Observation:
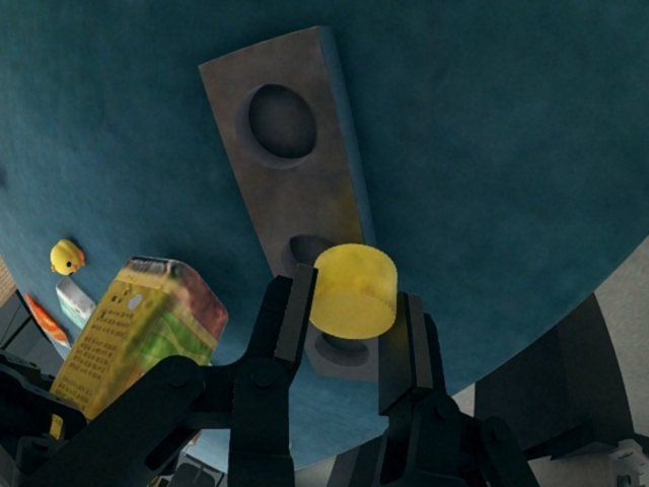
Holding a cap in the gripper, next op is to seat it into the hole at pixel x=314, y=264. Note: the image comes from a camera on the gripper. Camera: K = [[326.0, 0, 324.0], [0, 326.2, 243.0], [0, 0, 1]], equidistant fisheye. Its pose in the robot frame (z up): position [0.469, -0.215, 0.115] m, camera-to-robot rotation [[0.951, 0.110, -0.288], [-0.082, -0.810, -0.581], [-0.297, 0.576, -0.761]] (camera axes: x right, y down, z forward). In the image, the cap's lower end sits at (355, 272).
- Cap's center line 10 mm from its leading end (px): (352, 295)
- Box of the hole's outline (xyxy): [280, 234, 350, 291]
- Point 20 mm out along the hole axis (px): (298, 297)
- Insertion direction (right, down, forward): [0.30, -0.58, 0.76]
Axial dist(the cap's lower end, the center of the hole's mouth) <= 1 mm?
No
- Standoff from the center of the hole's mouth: 1.21 cm
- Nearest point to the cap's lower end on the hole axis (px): (305, 283)
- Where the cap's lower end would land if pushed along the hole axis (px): (362, 252)
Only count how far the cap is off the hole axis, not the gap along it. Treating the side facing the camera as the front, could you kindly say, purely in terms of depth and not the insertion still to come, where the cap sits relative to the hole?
In front of it
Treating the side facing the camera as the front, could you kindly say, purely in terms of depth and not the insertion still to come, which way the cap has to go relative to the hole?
Toward the back
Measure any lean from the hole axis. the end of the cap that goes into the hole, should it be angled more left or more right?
right
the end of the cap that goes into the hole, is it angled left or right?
left
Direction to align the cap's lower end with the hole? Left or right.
Left
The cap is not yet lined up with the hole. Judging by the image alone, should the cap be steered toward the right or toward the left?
Toward the left
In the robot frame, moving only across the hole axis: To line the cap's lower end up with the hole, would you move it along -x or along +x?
-x
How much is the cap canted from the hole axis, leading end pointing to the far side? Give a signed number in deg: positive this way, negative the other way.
-5
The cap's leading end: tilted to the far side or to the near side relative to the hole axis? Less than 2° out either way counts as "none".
Near side
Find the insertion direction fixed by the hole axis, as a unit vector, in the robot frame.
[0.00, 0.00, -1.00]
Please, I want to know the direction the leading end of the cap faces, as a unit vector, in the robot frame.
[-0.14, 0.15, -0.98]
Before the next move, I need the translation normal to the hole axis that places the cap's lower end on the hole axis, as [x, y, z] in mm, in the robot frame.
[-20.6, -9.5, 0.0]
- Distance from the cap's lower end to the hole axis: 2.27 cm
